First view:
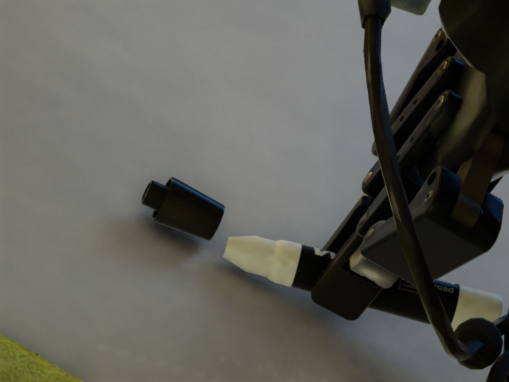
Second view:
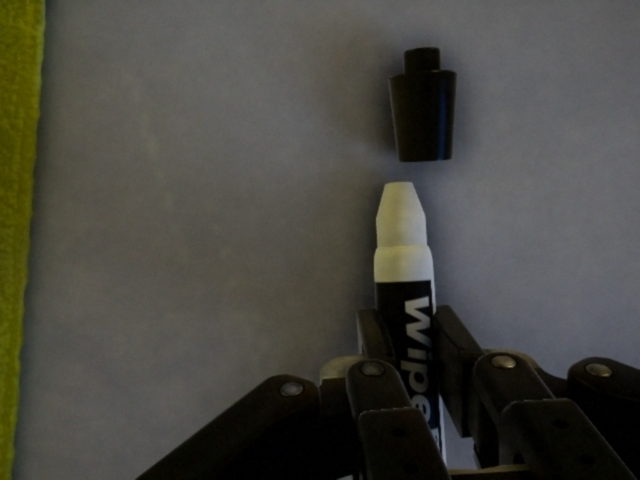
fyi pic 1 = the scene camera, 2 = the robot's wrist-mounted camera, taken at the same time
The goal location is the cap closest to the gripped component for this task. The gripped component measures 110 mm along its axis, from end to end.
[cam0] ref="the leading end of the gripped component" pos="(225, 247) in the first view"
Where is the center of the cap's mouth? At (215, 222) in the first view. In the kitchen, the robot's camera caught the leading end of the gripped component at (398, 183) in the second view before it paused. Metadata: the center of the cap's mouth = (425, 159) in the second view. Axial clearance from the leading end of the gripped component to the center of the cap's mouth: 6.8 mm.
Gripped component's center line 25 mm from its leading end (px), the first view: (287, 263)
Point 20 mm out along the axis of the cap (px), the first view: (261, 243)
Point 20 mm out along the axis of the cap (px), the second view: (427, 228)
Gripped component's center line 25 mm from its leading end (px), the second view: (403, 268)
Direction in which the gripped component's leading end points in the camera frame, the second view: [-0.05, -1.00, 0.05]
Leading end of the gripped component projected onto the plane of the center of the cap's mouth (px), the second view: (397, 160)
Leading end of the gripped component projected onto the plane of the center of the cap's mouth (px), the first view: (210, 240)
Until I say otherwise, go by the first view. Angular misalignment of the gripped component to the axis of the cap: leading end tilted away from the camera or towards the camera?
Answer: Away
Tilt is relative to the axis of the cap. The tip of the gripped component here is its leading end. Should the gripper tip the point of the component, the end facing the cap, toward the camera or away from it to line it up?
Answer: Toward the camera
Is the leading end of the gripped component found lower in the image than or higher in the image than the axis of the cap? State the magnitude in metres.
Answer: 0.0070 m lower
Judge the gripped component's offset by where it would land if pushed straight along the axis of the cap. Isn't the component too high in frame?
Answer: No
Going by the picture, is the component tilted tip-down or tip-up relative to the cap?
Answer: tip-down
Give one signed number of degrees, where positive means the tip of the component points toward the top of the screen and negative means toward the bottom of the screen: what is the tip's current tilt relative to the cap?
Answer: -9.4
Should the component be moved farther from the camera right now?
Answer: Yes
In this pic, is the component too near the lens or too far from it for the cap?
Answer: Too near
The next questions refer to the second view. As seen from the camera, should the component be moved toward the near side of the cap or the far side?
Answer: near
